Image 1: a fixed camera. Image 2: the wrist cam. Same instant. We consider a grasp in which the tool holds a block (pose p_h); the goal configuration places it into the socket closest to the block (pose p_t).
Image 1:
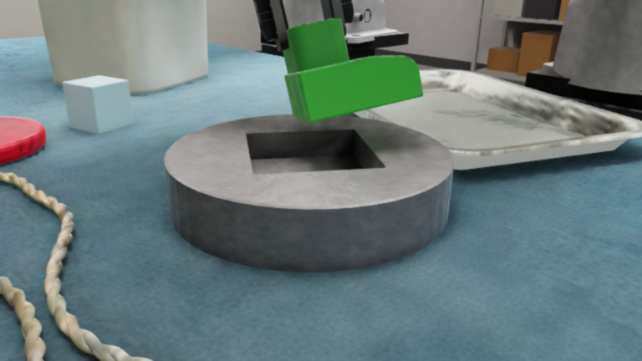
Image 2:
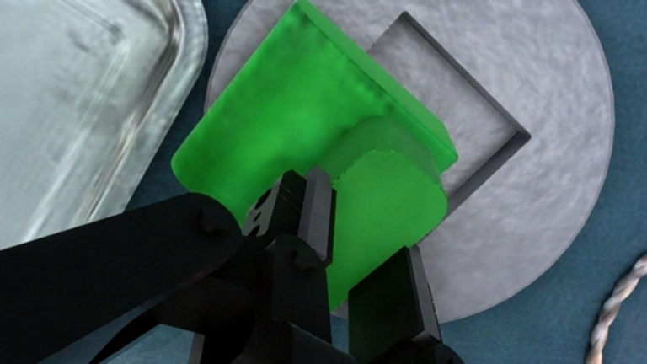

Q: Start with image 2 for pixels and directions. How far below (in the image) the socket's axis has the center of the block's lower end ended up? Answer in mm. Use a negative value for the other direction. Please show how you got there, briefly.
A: Leading end at (311, 133), socket at (403, 142)
Gap along the axis ≈ 18.2 mm
Pushed straight in, it lands at (315, 127)
Its miss has a component of 14.3 px up in the image
Scale that way ≈ 2.61 px/mm
Offset = 14.3 / 2.61 = 5.5 mm
Final answer: -5.5

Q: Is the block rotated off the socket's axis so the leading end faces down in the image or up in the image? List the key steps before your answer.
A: Leading end at (311, 133)
30 mm back along its center line: (304, 173)
If it were straight, that would be at (302, 145)
The difference has a component of 28.7 px down in the image
At about 3.44 px/mm, that's 28.7 / 3.44 = 8.3 mm
Its back end leans asin(8.3 / 30) = 16° that way, so its leading end points up in the image
Final answer: Up

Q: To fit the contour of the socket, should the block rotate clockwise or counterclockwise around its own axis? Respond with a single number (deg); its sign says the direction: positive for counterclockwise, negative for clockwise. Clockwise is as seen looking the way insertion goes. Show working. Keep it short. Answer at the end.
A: Across its leading end, its midline runs from (237, 73) to (377, 186)
Matched to the socket, that would run from (239, 71) to (376, 188)
So it's rolled about 1° counterclockwise
Final answer: -1
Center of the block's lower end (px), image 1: (353, 107)
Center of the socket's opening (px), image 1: (310, 149)
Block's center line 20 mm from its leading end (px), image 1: (346, 72)
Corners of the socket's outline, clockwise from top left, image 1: (245, 133), (354, 129), (386, 167), (253, 174)
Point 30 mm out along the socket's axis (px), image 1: (310, 95)
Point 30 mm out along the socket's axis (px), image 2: (412, 155)
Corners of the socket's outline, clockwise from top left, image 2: (405, 9), (532, 136), (401, 260), (278, 147)
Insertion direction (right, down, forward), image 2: [0.06, -0.22, 0.97]
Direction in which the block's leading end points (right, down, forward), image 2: [0.05, -0.48, 0.87]
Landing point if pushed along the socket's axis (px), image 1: (351, 137)

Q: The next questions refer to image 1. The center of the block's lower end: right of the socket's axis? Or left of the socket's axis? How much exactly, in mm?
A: 23.7 mm right

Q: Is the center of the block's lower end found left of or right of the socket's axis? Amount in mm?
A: 23.7 mm right
